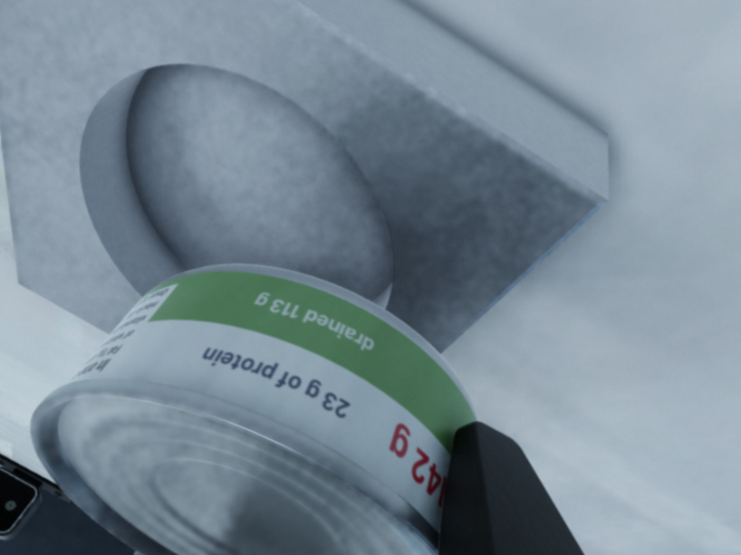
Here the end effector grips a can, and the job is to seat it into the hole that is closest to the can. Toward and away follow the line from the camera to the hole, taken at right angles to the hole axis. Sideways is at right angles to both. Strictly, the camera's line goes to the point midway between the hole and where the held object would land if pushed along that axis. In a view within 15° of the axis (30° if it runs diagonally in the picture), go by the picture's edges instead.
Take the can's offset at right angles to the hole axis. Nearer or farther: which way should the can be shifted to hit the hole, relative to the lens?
Nearer
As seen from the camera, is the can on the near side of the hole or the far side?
far
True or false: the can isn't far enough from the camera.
False
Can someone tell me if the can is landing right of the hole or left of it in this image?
It's landing right of it.
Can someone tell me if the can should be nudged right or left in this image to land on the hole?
It should be nudged left.
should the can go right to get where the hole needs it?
no
